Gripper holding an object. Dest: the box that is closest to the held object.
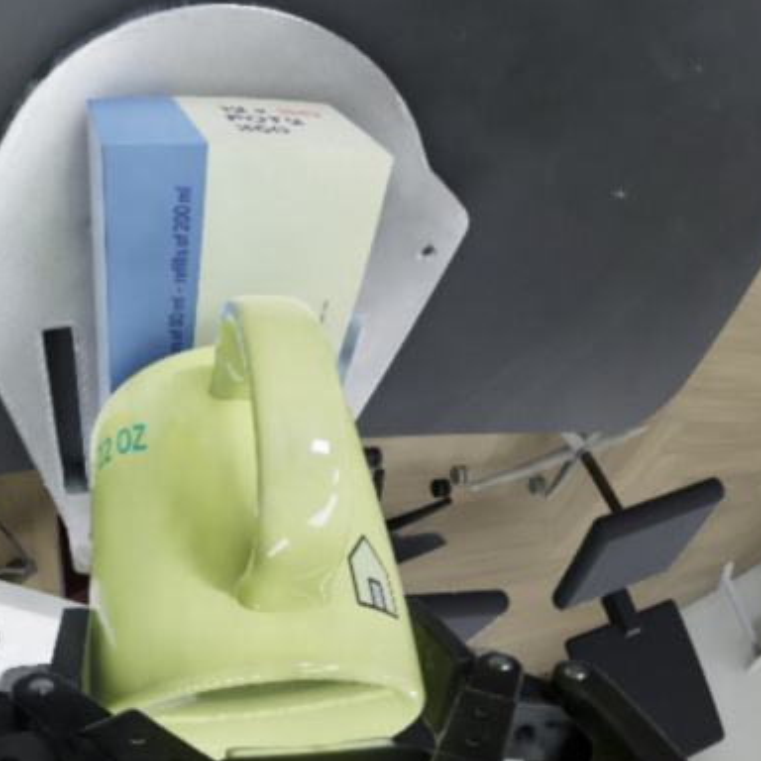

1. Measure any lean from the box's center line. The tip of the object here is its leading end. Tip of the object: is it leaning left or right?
Right.
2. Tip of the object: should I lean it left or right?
Left.
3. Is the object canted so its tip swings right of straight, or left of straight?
Right
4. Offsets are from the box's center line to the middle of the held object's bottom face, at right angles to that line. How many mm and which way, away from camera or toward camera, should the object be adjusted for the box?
3.6 mm away from the camera.
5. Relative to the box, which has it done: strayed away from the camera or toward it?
toward
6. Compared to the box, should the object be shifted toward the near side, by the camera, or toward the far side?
Toward the far side, 3.6 mm.
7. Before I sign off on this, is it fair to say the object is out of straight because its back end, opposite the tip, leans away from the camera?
No
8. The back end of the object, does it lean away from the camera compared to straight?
No
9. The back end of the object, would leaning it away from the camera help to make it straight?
Yes
